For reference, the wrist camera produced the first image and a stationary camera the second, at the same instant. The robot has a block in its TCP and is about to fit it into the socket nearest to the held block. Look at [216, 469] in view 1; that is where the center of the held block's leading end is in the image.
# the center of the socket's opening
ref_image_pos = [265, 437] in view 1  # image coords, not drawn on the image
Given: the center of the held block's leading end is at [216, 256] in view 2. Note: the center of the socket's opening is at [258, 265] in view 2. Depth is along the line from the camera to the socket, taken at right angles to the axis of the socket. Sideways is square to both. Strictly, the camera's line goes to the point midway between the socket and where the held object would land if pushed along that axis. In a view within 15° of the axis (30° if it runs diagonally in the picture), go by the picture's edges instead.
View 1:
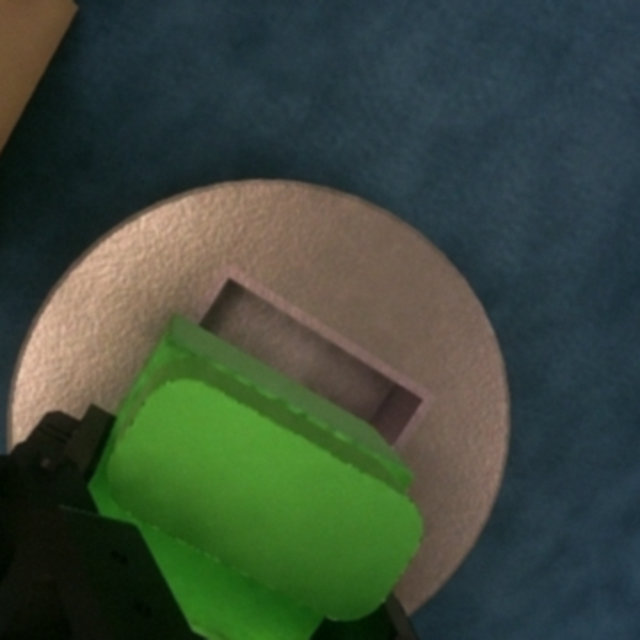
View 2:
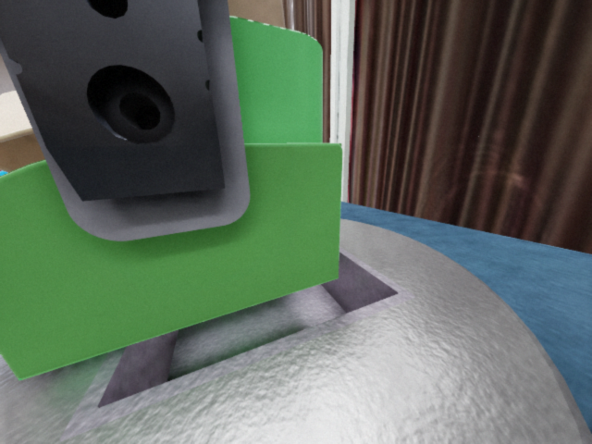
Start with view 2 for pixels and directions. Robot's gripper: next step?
Move the block 13.8 mm to the right and 6.8 mm toward the viewer. Then slide it straight in.
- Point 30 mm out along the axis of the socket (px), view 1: [277, 478]
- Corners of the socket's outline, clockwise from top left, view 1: [228, 277], [423, 399], [298, 585], [103, 475]
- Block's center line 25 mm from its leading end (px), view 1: [220, 508]
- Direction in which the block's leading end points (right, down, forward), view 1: [-0.08, -0.15, 0.99]
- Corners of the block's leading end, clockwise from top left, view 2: [139, 242], [273, 220], [339, 279], [16, 383]
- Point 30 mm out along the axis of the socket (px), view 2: [248, 181]
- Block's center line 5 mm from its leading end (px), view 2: [214, 244]
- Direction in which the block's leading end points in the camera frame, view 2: [0.04, 0.95, 0.31]
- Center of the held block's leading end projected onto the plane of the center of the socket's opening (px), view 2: [218, 265]
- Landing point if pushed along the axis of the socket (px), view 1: [216, 464]
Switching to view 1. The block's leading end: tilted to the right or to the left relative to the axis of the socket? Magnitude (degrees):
Left, 1°
